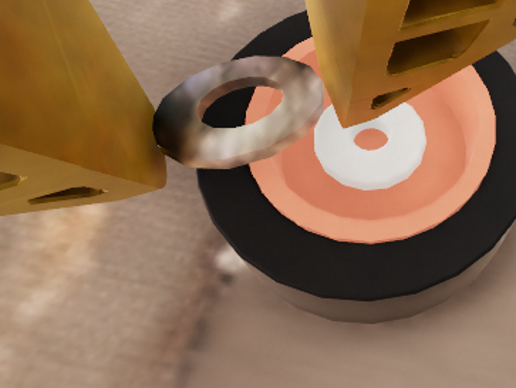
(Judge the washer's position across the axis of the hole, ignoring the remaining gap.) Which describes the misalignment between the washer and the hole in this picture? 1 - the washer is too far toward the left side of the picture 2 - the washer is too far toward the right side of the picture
1
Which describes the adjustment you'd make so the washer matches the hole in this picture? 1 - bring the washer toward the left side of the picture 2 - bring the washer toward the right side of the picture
2
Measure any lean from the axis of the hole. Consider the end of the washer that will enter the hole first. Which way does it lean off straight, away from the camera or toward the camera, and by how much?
Toward the camera, 15°
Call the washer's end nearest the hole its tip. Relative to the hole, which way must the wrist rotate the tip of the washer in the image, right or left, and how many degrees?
Left, 2 degrees
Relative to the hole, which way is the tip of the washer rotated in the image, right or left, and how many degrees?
Right, 2 degrees
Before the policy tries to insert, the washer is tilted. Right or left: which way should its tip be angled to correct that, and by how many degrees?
Left, 2 degrees
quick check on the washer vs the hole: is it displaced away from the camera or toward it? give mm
toward the camera, 2 mm
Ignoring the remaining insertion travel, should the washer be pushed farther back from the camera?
Yes.
